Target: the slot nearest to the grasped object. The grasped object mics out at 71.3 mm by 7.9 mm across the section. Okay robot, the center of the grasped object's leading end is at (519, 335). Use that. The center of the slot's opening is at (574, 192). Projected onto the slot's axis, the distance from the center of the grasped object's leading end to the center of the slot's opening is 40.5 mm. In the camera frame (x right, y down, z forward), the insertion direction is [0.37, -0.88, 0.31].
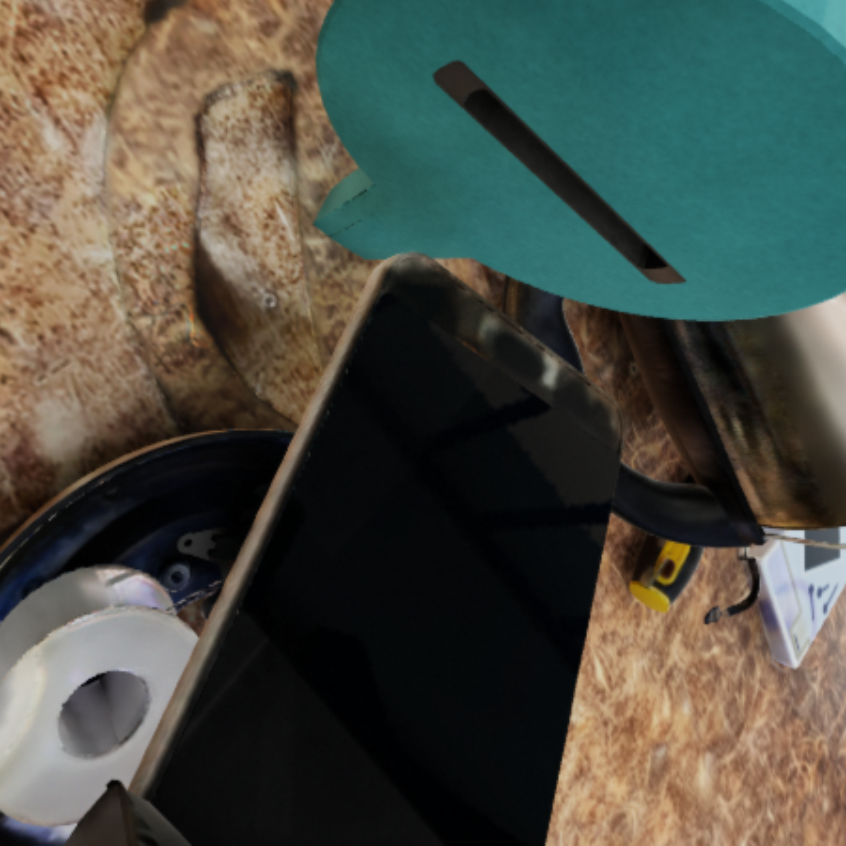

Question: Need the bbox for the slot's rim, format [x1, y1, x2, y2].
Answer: [463, 89, 664, 268]
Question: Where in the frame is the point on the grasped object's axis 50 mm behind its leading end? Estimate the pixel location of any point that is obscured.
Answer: (444, 577)
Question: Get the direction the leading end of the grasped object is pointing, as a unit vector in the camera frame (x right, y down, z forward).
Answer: [0.31, -0.82, 0.48]
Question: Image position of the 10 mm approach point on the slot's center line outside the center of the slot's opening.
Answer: (561, 226)
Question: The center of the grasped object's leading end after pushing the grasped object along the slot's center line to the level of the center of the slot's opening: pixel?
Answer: (578, 180)
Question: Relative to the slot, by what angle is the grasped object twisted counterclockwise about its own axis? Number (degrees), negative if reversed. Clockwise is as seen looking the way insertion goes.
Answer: +3
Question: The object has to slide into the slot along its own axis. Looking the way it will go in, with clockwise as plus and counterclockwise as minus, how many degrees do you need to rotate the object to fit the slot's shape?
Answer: +3°
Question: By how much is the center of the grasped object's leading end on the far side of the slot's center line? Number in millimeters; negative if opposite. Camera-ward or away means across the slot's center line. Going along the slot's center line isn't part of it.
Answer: -5.5
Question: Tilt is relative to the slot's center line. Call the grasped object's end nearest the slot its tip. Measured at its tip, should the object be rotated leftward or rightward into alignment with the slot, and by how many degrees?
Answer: Rightward, 3°
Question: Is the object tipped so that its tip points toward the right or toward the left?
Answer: Its tip points toward the left.
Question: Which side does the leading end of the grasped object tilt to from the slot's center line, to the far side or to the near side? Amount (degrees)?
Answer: far side, 10 deg
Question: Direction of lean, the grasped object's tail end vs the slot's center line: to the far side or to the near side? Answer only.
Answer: near side
